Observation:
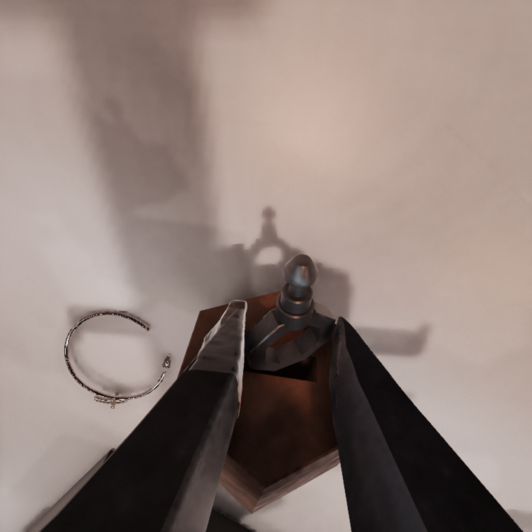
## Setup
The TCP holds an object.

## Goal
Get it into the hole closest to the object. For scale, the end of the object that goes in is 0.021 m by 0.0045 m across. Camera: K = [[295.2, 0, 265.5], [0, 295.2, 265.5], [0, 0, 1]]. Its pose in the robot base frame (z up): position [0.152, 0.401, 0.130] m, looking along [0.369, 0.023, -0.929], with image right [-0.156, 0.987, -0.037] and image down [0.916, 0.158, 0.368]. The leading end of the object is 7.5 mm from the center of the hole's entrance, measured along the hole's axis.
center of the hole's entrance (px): [274, 362]
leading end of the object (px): [286, 358]
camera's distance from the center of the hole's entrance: 8.8 cm
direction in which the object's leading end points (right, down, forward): [-0.03, 0.69, 0.72]
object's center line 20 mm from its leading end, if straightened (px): [302, 308]
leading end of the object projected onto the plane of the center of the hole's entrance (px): [281, 372]
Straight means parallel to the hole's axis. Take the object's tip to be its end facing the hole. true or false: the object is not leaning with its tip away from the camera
false
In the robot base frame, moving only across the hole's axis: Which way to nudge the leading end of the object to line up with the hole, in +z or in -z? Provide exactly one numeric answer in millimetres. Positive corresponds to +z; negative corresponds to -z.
-2.6
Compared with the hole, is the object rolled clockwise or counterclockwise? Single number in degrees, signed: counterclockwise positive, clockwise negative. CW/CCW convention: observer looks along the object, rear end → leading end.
28
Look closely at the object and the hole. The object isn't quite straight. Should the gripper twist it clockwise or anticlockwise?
clockwise
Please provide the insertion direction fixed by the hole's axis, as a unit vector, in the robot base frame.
[0.94, 0.00, -0.33]
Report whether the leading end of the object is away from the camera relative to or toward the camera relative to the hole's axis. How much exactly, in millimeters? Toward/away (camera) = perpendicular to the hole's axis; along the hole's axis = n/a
toward, 2.2 mm
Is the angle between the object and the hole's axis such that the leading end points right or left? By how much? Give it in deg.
right, 4 degrees
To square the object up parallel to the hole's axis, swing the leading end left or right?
left
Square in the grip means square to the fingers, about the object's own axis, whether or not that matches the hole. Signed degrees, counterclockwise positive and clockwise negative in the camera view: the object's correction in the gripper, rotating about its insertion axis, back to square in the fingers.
-26°
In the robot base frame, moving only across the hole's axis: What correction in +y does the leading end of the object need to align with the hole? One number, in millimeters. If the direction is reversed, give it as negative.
-2.0
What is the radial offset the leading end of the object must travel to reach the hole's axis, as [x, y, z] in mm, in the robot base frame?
[-0.9, -2.0, -2.6]
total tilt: 8 degrees
